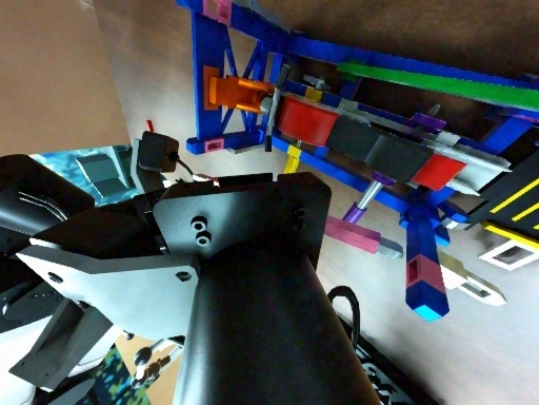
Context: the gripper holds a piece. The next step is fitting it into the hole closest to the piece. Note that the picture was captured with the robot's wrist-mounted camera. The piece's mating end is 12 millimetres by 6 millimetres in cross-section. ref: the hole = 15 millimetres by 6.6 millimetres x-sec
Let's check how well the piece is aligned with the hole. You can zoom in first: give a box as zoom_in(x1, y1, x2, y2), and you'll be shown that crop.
zoom_in(300, 160, 460, 320)
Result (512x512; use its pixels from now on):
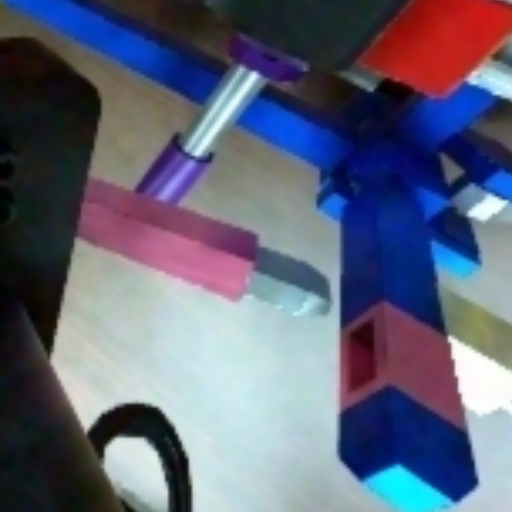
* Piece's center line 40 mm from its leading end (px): x=117, y=218

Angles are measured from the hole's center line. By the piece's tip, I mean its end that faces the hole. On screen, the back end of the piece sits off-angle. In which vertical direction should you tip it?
Up

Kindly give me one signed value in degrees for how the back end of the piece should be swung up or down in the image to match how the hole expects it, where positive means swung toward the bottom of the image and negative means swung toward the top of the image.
-13.7°

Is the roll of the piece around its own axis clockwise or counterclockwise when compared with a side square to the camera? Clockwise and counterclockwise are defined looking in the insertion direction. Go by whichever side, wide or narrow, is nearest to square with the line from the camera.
Clockwise
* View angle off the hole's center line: 67.7°

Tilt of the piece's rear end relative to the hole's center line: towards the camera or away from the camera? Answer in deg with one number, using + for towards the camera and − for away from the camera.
-6.8

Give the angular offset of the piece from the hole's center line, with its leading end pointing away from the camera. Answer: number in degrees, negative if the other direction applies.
-6.8

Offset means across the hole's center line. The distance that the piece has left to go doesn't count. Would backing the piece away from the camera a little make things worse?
No
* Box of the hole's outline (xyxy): [348, 318, 376, 394]
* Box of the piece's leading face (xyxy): [321, 275, 334, 320]
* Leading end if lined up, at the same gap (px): x=305, y=319
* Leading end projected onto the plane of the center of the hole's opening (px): x=387, y=333

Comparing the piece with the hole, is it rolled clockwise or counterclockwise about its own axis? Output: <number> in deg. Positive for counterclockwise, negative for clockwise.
10.0
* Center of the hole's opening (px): x=361, y=355

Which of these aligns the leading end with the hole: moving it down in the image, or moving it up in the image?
Down
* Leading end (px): x=327, y=297
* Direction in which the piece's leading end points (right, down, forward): [0.82, 0.30, -0.49]
